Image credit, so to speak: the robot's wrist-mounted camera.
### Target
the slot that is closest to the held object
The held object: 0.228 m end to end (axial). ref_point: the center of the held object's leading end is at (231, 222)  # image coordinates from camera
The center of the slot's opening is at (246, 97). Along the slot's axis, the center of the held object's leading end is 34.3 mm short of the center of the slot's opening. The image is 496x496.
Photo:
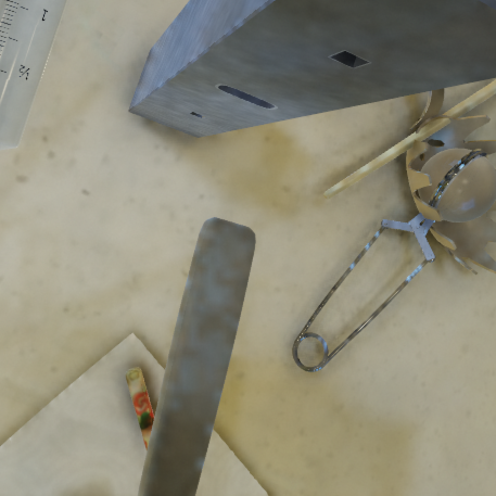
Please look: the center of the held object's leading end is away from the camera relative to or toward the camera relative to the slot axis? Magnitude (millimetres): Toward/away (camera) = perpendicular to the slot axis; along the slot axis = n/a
Toward, 11.2 mm
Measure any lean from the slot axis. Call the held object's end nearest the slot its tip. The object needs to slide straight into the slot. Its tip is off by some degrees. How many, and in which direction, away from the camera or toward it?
7 degrees, away from the camera.
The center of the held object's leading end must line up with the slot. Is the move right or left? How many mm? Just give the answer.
Left, 6.4 mm
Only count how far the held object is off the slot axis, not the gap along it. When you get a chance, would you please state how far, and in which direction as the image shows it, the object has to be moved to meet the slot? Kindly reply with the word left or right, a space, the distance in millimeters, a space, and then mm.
left 6.4 mm
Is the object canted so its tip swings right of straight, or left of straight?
Left
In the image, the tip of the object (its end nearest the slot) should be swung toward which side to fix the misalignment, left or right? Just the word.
right
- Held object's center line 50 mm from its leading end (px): (178, 440)
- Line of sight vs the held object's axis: 83°
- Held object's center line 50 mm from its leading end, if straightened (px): (166, 426)
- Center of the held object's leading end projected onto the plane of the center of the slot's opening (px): (272, 94)
